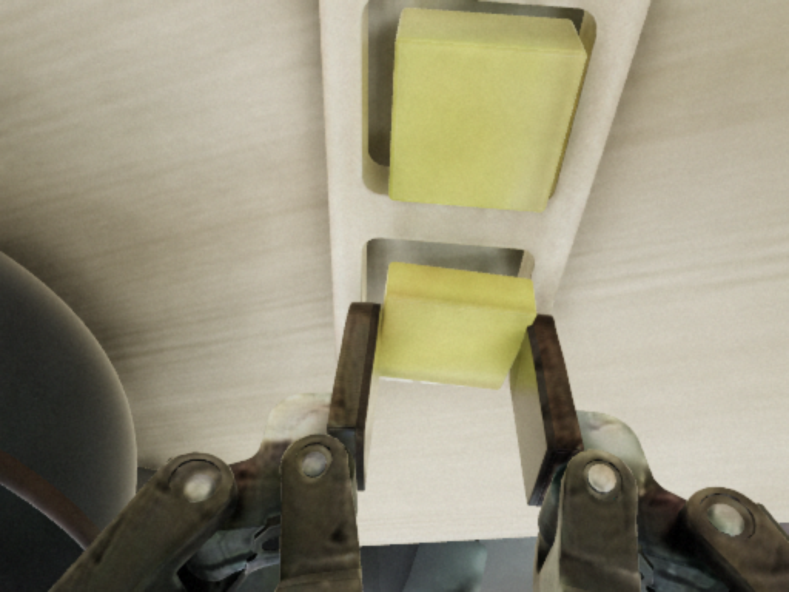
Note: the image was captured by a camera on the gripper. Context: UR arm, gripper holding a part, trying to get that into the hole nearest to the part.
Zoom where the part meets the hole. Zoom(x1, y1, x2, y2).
zoom(300, 120, 610, 430)
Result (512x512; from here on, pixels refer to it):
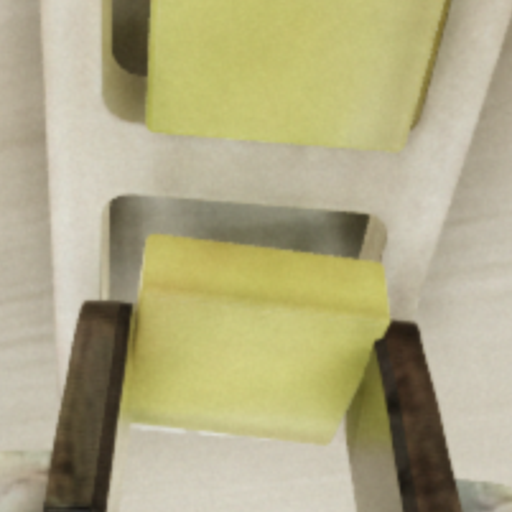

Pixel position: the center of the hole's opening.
(231, 307)

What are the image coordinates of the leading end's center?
(245, 316)

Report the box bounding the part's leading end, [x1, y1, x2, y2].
[126, 228, 386, 390]

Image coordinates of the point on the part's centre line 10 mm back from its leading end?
(245, 372)

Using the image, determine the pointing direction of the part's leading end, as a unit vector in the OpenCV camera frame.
[0.07, -0.76, 0.64]

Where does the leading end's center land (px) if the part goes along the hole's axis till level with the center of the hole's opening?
(245, 305)

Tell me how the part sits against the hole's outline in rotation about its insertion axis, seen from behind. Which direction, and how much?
Clockwise, 4 degrees

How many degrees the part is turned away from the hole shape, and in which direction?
4° clockwise

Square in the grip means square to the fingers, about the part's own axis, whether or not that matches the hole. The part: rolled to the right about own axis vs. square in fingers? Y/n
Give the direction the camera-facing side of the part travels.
yes

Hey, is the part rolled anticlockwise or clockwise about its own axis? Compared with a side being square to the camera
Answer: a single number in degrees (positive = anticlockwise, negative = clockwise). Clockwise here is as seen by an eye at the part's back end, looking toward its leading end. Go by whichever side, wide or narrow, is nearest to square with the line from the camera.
-10

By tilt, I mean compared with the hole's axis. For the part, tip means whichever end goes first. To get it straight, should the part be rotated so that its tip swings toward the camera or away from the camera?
Away from the camera

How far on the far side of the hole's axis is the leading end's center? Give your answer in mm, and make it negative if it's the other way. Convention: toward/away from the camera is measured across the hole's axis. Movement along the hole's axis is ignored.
-0.5
